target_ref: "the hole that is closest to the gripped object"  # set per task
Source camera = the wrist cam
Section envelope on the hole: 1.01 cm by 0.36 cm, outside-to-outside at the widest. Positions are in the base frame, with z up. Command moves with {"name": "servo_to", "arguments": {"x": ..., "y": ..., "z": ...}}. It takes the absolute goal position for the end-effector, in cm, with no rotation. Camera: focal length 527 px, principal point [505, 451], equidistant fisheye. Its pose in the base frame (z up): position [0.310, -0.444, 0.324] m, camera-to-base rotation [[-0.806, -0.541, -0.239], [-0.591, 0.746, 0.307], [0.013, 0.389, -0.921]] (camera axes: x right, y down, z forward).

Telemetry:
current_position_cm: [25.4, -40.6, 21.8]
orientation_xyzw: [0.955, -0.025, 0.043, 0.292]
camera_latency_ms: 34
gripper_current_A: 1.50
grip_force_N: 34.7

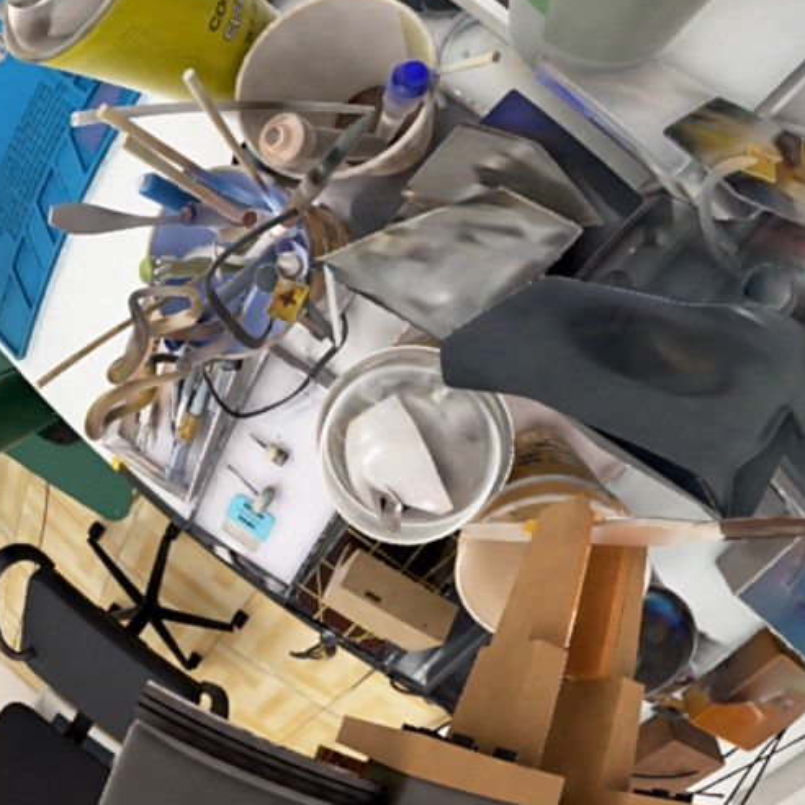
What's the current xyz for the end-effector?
[25.4, -40.6, 21.8]
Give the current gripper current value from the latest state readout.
1.50 A
